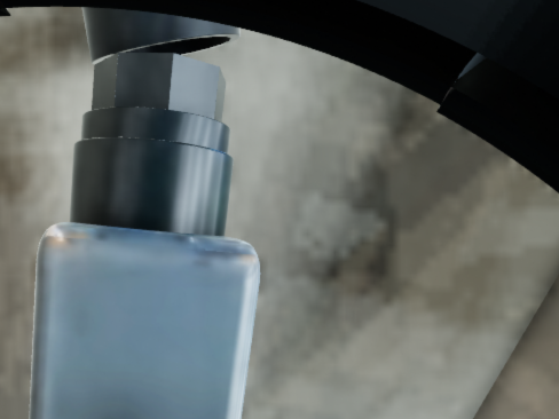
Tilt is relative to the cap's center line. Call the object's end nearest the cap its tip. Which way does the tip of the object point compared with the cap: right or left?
Right

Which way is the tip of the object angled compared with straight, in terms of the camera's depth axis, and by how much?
Away from the camera, 11.7°

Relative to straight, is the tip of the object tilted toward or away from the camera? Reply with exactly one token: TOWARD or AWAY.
AWAY

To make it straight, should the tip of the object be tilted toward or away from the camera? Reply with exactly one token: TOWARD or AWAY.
TOWARD

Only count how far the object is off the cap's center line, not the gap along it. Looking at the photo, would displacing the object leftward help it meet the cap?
No

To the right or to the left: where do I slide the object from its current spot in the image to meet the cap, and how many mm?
To the right, 1.3 mm

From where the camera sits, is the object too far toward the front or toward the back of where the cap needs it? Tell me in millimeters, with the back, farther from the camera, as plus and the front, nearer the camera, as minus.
-11.0 mm

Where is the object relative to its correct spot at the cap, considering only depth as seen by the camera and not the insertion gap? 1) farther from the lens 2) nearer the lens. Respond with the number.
2
